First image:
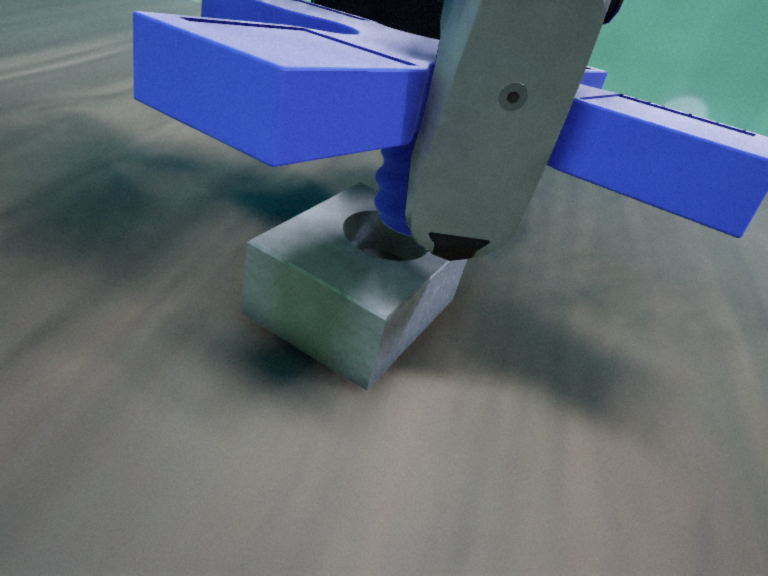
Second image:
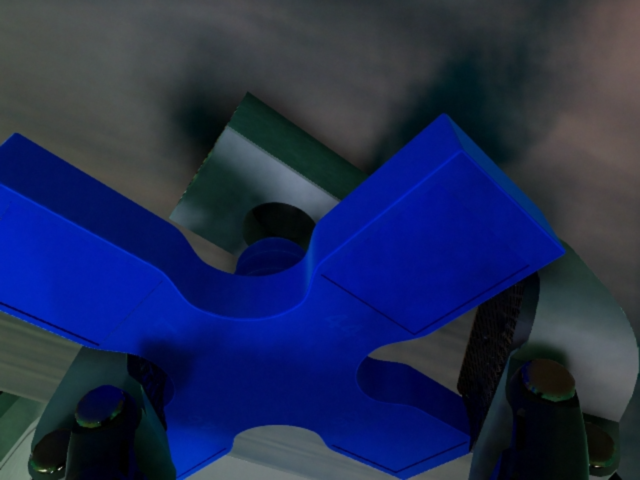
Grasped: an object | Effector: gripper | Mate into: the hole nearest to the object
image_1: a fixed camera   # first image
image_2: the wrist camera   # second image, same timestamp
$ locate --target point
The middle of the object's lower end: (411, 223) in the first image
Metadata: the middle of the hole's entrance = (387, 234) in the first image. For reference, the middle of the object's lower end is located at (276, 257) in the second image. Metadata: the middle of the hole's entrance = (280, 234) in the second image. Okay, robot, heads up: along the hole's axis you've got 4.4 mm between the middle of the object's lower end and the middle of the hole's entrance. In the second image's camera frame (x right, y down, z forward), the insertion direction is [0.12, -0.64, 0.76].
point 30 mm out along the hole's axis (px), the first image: (416, 120)
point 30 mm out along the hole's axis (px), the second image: (257, 313)
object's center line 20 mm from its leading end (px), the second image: (271, 310)
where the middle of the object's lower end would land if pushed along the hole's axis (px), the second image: (279, 247)
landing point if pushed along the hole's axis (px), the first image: (407, 238)
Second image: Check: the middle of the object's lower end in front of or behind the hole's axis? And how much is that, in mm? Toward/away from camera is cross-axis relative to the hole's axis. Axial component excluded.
5 mm behind
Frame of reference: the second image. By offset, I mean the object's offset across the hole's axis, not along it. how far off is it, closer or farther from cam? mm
farther, 5 mm
